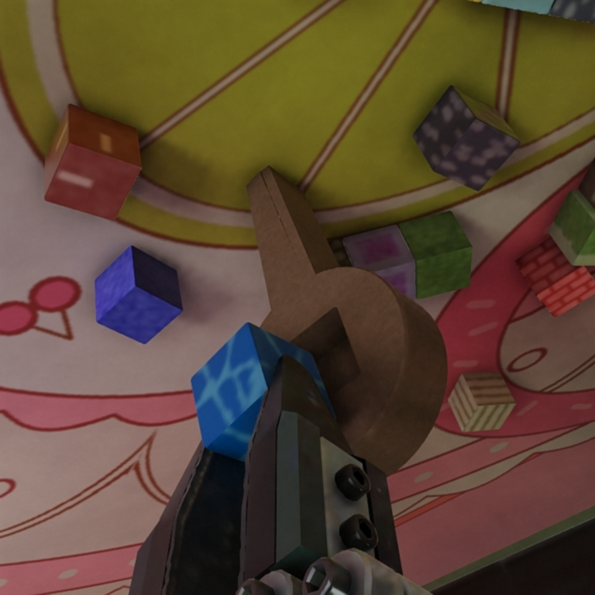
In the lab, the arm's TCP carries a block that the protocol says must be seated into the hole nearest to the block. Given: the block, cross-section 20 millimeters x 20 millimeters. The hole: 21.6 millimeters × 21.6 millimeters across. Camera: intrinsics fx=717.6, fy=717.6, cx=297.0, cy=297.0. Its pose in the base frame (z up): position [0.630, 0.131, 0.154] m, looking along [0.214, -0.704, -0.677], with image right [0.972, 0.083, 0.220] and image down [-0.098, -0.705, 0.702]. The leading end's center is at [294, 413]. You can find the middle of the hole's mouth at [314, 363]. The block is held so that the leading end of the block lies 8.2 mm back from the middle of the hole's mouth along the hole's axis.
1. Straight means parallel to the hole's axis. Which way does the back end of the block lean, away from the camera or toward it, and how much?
Away from the camera, 4 degrees.
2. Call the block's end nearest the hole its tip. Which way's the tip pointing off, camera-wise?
Toward the camera.
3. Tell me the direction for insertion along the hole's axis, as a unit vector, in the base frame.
[0.73, -0.68, 0.00]
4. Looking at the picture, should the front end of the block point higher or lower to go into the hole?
lower
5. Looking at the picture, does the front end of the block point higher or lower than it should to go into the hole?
higher
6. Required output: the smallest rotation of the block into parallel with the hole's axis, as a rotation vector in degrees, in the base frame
[1, 1, -3]
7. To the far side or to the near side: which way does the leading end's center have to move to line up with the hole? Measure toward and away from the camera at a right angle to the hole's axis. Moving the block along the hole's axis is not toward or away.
Far side
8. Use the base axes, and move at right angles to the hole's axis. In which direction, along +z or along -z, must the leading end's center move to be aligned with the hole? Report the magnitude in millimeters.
15.4 mm -z
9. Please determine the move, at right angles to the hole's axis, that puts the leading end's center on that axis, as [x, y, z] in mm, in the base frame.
[2.6, 2.7, -15.4]
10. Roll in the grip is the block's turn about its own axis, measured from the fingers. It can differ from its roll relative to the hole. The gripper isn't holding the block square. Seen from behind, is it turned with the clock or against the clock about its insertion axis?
It's turned against the clock.
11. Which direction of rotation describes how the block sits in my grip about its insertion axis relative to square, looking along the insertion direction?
Counterclockwise
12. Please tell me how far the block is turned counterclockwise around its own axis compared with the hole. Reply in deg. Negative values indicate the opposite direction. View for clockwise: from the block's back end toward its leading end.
+4
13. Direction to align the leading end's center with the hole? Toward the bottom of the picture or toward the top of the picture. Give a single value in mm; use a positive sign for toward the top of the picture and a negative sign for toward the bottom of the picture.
+12.2
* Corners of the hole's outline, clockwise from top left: [273, 354], [336, 305], [361, 373], [291, 423]
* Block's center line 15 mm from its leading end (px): [243, 391]
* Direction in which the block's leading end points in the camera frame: [0.70, 0.40, 0.59]
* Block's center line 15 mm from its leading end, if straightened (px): [246, 390]
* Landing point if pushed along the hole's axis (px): [318, 424]
